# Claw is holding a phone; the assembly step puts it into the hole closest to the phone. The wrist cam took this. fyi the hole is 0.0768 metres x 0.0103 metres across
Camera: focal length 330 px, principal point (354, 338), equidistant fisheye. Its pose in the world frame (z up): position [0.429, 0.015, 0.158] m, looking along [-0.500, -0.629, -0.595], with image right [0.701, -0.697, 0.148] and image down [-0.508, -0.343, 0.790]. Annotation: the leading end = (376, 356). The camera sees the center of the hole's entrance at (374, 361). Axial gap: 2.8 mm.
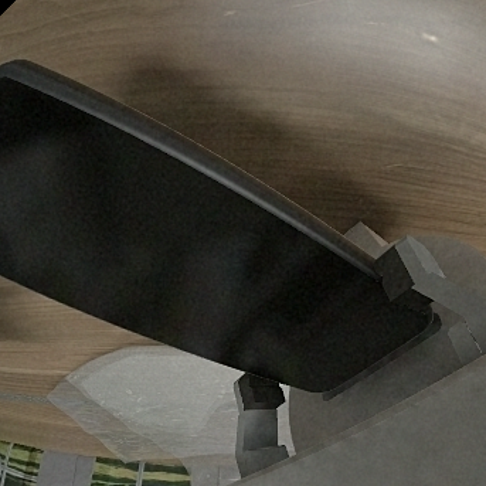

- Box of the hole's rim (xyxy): [322, 315, 440, 400]
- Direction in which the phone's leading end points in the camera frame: [0.69, 0.33, 0.64]
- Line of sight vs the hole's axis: 46.1°
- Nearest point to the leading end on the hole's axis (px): (370, 360)
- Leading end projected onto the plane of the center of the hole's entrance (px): (379, 358)
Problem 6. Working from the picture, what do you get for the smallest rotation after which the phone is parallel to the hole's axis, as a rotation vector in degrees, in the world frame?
[-1, 0, 0]
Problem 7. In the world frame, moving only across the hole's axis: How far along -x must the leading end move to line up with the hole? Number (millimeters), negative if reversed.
3.4
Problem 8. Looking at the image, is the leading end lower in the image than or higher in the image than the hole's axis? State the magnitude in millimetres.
2.6 mm higher
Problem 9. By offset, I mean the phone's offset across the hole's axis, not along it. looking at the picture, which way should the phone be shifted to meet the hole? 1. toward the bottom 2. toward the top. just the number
1
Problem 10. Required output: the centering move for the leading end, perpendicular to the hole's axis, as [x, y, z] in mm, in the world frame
[-3.4, 0.0, 0.0]
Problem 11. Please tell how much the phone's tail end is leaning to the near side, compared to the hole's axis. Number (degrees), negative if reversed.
0.8
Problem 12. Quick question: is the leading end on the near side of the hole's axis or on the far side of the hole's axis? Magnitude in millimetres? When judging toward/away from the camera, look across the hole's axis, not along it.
2.3 mm to the near side
